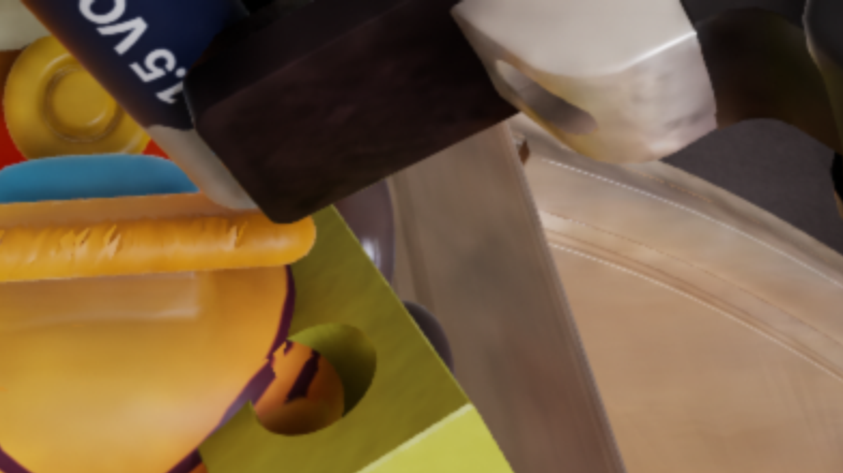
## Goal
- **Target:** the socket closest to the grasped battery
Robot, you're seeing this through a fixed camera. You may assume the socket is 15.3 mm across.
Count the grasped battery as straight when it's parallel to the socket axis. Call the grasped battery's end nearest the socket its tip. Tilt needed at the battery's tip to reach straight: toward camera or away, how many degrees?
Toward, 17.0°
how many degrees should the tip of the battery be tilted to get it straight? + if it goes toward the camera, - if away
+17.0°
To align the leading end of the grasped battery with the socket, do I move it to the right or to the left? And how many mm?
Left, 8.8 mm
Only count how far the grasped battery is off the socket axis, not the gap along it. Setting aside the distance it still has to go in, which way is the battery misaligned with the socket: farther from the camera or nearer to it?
Farther
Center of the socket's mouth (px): (311, 378)
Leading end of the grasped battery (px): (262, 153)
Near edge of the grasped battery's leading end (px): (295, 197)
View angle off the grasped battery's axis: 38.0°
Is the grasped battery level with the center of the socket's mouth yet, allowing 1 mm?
No
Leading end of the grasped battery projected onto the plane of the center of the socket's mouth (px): (354, 298)
